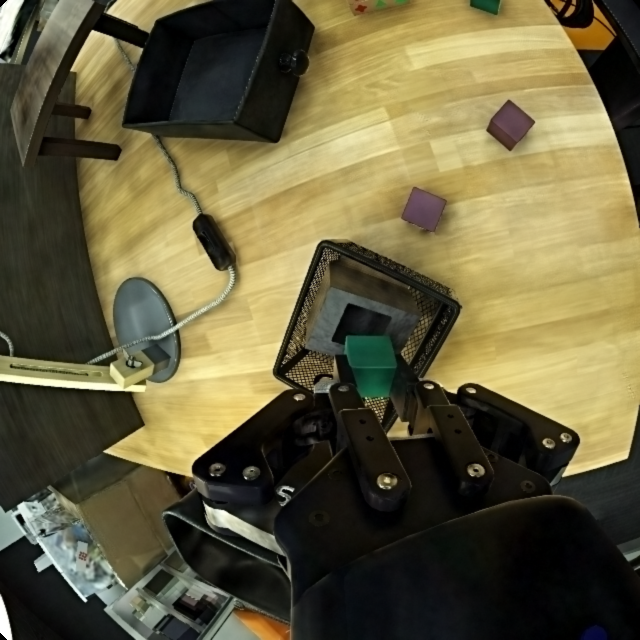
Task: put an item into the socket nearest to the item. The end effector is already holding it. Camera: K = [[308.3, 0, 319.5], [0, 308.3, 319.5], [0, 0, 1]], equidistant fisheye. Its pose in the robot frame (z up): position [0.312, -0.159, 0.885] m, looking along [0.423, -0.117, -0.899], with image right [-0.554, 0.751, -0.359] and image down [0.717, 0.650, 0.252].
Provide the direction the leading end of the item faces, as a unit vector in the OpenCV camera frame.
[-0.01, -0.61, 0.79]
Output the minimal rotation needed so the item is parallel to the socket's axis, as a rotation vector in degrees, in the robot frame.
[4, -3, 2]
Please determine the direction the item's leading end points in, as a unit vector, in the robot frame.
[-0.09, -0.50, -0.86]
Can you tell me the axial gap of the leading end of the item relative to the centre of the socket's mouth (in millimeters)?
2.1 mm
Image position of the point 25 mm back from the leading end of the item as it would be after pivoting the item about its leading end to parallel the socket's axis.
(370, 380)
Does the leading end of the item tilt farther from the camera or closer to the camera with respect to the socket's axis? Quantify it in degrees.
closer, 6°
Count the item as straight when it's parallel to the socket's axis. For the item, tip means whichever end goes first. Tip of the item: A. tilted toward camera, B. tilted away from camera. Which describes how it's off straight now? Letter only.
A
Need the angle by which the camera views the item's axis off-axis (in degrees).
44°
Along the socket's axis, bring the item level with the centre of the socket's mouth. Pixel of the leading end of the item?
(365, 348)
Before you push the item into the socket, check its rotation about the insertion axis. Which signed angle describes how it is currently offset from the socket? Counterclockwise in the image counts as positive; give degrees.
+17°
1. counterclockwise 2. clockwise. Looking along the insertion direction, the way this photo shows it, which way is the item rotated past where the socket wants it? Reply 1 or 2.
1
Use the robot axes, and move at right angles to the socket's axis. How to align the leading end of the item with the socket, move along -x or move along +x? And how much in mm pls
-x, 9.8 mm
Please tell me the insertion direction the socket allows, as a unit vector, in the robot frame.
[-0.03, -0.44, -0.90]
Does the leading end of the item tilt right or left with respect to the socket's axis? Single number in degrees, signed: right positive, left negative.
0
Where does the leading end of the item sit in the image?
(365, 351)
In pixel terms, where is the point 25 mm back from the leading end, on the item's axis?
(370, 383)
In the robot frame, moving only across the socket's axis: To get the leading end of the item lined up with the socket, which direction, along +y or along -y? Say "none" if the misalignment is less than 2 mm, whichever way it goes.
-y
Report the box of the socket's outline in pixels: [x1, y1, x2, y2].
[330, 302, 392, 353]
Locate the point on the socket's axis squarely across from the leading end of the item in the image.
(361, 331)
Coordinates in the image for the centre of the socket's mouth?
(361, 329)
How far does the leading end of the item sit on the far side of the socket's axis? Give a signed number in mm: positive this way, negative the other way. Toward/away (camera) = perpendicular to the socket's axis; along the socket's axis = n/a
14.5
